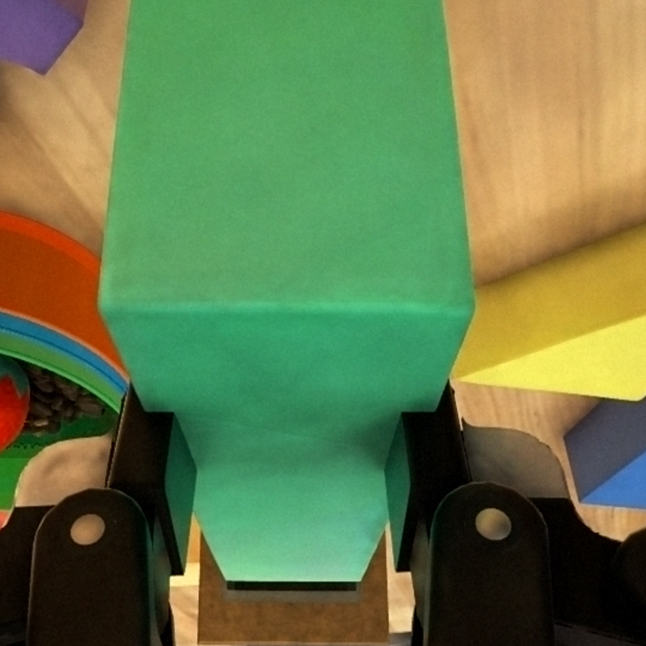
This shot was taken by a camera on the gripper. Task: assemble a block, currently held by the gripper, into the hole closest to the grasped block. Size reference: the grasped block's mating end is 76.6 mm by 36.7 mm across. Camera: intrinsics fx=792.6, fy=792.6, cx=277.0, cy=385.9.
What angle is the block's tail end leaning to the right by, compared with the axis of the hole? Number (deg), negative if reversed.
-1

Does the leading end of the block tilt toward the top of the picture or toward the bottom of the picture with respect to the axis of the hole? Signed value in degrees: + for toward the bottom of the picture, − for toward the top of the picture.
7

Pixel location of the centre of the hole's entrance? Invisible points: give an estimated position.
[290, 460]

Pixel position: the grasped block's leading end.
[292, 448]

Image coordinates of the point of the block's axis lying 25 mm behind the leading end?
[291, 417]

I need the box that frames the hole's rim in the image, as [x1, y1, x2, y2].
[225, 341, 356, 591]

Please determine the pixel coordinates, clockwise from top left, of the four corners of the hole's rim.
[230, 341], [349, 341], [356, 591], [225, 591]

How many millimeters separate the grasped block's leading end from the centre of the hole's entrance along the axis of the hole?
Unclear when looking along the axis: roughly 0 to 23 mm. A look from the side would help.

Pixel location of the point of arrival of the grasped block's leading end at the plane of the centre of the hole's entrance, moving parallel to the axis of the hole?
[291, 460]
